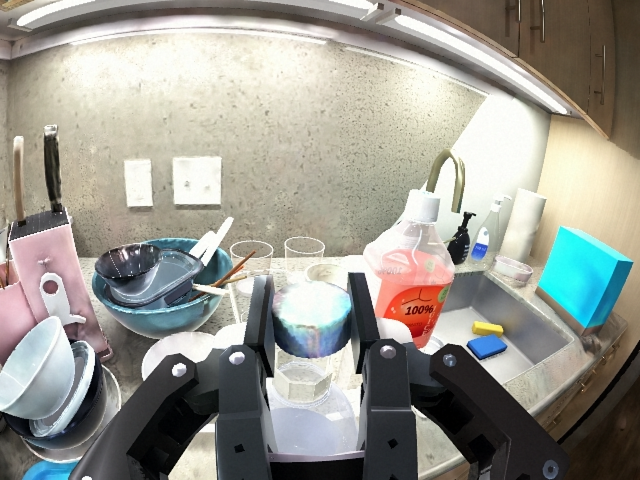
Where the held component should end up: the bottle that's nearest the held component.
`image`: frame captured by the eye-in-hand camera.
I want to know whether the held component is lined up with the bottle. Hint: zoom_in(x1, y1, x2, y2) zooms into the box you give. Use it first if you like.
zoom_in(240, 260, 390, 410)
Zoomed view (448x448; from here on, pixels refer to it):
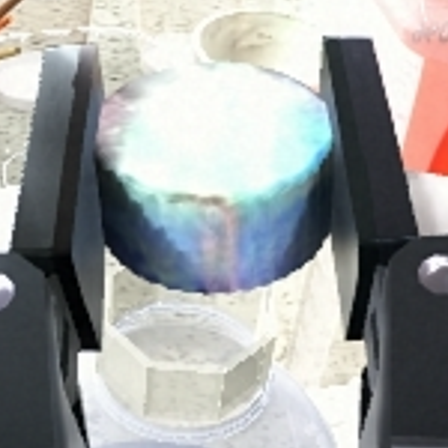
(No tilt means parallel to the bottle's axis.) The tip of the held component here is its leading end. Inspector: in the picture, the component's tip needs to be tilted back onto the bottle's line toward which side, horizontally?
Left
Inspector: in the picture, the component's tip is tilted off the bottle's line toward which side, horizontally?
Right
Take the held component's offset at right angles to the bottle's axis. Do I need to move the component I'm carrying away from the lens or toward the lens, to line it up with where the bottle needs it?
I need to move it toward the lens.
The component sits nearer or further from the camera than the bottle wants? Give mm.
Further, 3 mm.
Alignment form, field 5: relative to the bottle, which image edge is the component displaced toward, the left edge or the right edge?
Right edge
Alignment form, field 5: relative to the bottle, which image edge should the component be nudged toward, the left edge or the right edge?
Left edge
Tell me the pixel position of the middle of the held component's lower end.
[215, 212]
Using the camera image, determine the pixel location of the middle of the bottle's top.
[188, 303]
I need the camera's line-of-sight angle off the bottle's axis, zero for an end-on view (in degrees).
42.8°
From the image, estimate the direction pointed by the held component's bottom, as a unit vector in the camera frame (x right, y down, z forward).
[0.01, 0.93, 0.37]
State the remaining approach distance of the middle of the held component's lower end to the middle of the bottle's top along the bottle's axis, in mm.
16 mm
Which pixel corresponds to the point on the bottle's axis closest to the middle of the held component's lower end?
[197, 226]
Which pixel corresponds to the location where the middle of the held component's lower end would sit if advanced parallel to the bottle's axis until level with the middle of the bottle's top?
[204, 289]
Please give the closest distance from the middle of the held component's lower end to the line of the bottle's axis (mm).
4 mm
